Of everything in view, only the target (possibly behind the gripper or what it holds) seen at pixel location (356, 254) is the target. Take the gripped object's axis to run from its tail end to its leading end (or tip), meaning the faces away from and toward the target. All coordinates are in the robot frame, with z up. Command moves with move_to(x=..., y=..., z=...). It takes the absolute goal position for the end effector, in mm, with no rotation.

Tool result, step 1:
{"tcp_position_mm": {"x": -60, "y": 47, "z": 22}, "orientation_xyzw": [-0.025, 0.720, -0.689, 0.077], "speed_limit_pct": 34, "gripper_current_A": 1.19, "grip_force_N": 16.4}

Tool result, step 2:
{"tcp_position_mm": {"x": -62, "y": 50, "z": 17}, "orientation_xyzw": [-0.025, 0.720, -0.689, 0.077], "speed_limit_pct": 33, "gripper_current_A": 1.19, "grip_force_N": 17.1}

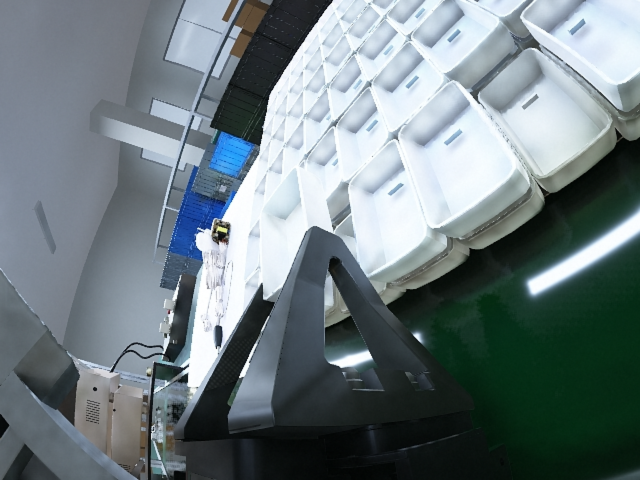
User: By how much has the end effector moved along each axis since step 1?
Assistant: {"x": -2, "y": 3, "z": -5}

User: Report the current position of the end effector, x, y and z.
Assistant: {"x": -62, "y": 50, "z": 17}

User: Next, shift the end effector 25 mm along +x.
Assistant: move_to(x=-37, y=50, z=17)

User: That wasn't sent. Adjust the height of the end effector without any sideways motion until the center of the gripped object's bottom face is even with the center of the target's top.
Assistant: move_to(x=-62, y=50, z=-15)
